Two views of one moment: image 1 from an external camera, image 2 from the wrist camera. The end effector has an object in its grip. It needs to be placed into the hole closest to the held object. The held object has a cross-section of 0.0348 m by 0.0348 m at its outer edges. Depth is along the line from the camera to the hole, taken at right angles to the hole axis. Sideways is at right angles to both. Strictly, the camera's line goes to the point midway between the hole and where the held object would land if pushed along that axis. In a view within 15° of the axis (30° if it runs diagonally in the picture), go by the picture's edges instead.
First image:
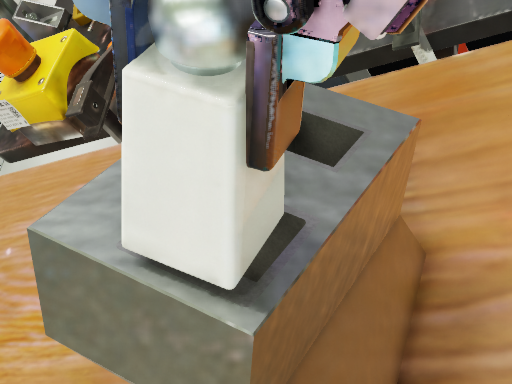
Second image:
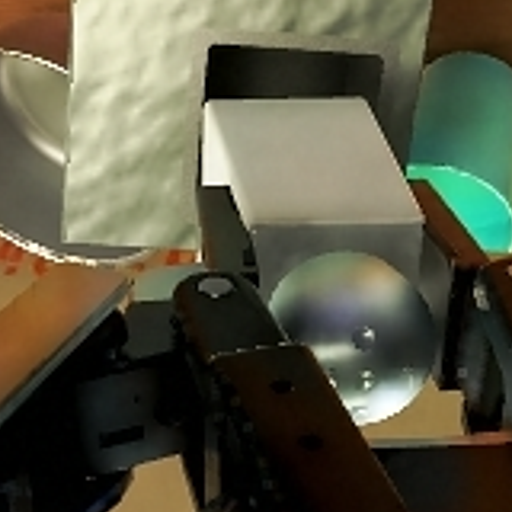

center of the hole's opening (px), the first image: x=221, y=232
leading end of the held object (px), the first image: x=205, y=229
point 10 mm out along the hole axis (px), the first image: x=222, y=205
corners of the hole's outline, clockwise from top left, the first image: x=129, y=244, x=202, y=179, x=308, y=221, x=244, y=297
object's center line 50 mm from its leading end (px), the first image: x=205, y=80
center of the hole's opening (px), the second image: x=286, y=135
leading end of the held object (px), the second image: x=282, y=173
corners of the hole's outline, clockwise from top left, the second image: x=208, y=42, x=385, y=55, x=360, y=221, x=193, y=210
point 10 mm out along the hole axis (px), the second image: x=293, y=147
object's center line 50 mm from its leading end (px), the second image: x=326, y=283
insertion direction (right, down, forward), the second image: [-0.02, -0.31, 0.95]
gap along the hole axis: 5.7 mm
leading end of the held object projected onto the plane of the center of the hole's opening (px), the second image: x=278, y=166
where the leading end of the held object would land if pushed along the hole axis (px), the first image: x=205, y=244

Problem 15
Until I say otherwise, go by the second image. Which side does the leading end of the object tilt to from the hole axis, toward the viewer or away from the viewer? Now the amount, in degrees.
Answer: toward, 4°

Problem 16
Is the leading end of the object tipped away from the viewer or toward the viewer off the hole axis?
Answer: toward

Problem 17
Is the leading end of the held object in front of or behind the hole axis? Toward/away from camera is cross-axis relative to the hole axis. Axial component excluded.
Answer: behind

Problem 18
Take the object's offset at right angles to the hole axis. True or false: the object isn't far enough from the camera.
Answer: False

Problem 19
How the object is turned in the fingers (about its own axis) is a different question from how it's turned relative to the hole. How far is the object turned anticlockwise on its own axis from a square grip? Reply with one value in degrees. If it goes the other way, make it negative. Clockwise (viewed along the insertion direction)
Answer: -1

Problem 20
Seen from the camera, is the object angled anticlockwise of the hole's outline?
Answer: Yes
